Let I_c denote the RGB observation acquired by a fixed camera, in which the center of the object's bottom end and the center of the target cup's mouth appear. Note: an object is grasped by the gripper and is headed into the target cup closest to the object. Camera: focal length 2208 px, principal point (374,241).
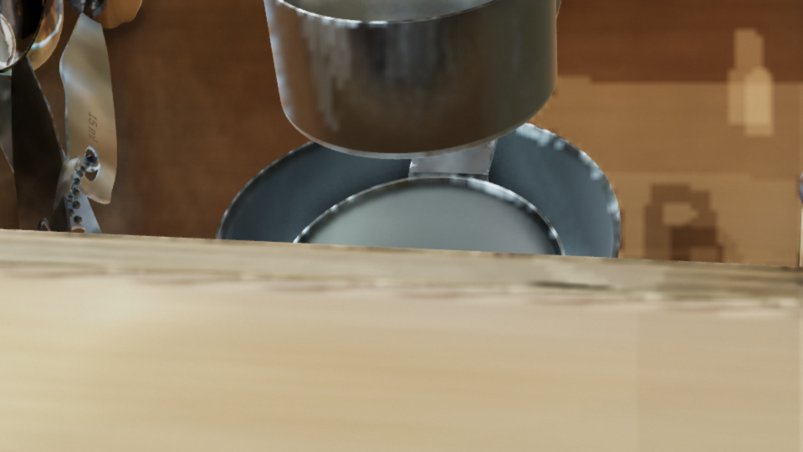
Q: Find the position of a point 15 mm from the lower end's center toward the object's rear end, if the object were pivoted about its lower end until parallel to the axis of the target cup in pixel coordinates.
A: (411,27)

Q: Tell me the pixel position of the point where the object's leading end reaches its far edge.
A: (411,28)

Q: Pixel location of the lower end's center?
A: (417,92)

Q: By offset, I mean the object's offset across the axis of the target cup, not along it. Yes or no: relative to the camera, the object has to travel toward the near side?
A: No

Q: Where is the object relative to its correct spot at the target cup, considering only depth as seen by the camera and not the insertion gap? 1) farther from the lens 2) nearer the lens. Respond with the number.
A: 2

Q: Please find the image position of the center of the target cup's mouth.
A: (423,236)

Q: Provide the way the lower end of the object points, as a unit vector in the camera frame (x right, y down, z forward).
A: [0.08, 0.83, 0.55]

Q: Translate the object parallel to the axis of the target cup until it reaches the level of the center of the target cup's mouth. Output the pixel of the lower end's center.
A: (431,254)

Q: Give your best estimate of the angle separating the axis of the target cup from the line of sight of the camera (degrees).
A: 51 degrees

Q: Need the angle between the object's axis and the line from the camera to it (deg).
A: 60 degrees

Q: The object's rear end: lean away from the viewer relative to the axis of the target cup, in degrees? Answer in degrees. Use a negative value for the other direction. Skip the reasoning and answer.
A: 5

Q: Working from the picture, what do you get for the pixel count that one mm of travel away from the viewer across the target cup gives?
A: 3.0

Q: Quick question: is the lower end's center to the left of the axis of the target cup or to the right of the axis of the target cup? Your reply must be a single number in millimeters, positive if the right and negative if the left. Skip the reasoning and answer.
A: 1.3

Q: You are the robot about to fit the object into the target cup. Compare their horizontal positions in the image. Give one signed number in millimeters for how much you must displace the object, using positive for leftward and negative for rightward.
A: +1.3 mm
